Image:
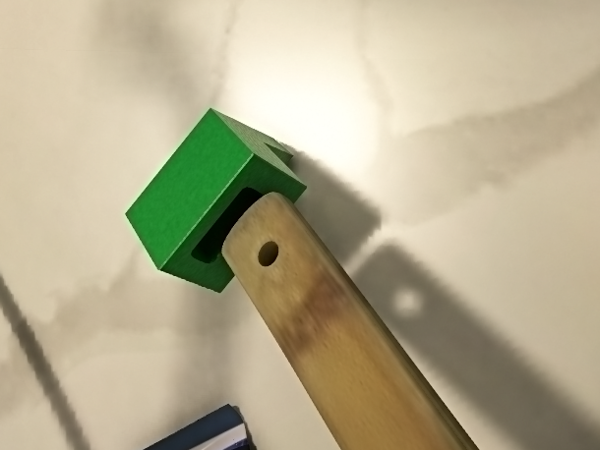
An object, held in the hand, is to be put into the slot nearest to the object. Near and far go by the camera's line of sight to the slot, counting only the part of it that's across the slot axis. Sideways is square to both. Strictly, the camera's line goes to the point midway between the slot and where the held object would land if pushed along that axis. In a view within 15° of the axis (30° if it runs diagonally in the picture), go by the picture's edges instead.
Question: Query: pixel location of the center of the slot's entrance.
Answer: [228, 225]
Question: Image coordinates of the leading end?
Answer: [249, 219]
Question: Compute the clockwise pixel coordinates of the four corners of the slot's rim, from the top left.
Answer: [245, 184], [267, 196], [211, 265], [187, 255]
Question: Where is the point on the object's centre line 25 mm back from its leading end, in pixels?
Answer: [286, 273]
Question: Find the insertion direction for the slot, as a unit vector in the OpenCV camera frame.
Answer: [-0.48, -0.44, 0.76]
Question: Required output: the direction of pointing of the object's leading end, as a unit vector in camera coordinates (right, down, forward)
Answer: [-0.39, -0.41, 0.82]
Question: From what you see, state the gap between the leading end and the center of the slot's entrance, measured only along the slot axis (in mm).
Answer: 2.6
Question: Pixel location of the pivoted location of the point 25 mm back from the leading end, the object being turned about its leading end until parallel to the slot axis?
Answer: [294, 273]
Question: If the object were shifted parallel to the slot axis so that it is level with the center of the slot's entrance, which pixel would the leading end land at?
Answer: [245, 214]
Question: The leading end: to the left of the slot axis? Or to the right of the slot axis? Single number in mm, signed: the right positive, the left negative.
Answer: 6.2
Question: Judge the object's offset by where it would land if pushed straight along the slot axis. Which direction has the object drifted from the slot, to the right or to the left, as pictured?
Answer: It has drifted to the right.
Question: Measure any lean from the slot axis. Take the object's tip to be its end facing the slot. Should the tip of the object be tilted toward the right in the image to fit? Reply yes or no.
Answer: no
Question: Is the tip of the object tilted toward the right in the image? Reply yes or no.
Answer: yes
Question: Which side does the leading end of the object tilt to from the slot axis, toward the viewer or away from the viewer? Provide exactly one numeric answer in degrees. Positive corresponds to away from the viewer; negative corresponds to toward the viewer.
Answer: 5
